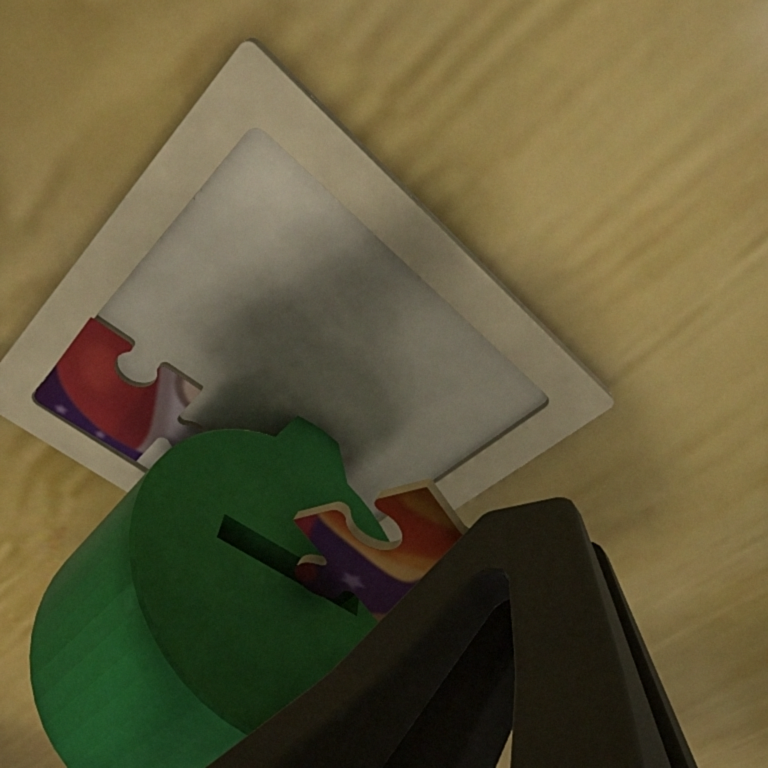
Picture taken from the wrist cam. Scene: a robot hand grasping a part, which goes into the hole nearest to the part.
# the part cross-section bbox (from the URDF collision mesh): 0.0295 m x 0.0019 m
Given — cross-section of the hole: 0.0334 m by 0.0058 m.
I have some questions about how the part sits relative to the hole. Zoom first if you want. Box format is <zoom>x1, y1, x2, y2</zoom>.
<zoom>180, 370, 500, 690</zoom>
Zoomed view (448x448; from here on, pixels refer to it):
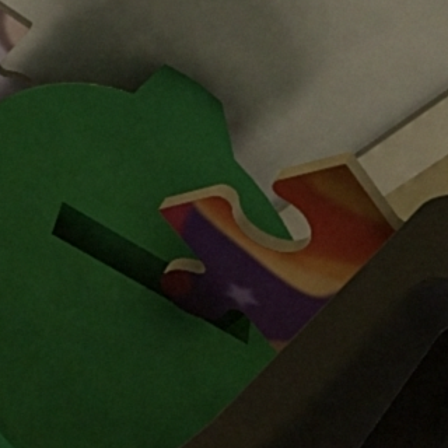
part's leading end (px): (171,293)
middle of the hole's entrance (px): (157,275)
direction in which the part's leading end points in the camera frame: [-0.76, 0.29, 0.58]
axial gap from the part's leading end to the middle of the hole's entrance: 0.0015 m
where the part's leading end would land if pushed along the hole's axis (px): (165,298)
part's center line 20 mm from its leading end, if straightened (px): (266,219)
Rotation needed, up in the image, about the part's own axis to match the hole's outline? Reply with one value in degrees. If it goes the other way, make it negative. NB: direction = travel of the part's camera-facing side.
-11
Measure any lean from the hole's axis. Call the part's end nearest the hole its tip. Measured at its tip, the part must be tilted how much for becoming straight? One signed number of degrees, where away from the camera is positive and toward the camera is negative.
-7°
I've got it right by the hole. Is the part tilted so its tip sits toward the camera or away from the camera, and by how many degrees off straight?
Tip away from the camera, 7°
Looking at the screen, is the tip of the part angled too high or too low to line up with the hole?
Too high
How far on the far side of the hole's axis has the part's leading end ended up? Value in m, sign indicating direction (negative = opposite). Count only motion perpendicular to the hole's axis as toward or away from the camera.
-0.0014
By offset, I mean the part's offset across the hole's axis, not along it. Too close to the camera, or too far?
Too close.
